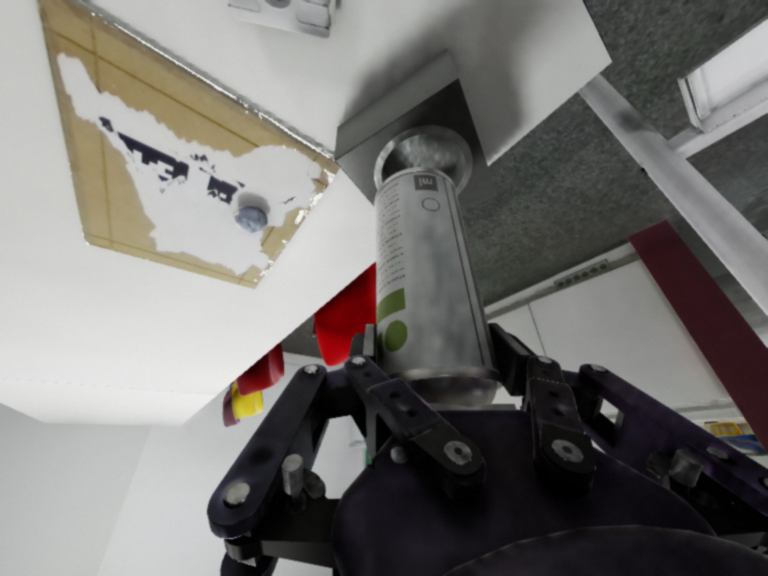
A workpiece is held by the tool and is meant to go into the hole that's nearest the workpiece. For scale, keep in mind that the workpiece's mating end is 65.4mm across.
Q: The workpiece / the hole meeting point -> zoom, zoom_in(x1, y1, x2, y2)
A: zoom_in(240, 120, 650, 530)
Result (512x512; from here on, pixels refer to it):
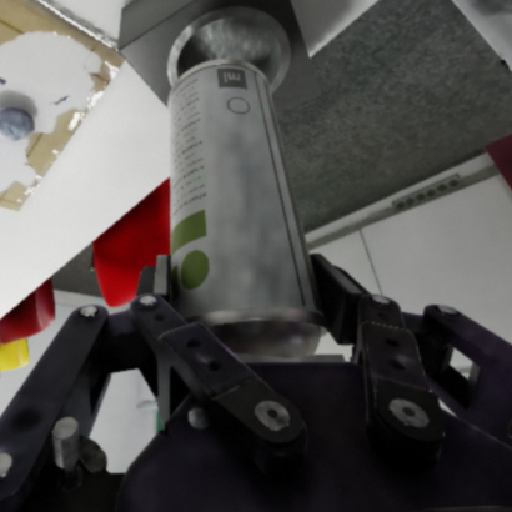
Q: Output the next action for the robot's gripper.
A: Move the workpiece 9.2 mm to the right and 2.2 mm nearer to the camera. Then guide it straight in.
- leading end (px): (218, 104)
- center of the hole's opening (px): (228, 68)
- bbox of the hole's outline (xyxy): [176, 17, 281, 108]
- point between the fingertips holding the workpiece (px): (236, 269)
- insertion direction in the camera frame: [-0.03, -0.85, 0.52]
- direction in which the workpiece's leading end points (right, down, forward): [-0.02, -0.85, 0.52]
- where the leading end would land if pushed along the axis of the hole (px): (215, 74)
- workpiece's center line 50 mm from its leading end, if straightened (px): (227, 166)
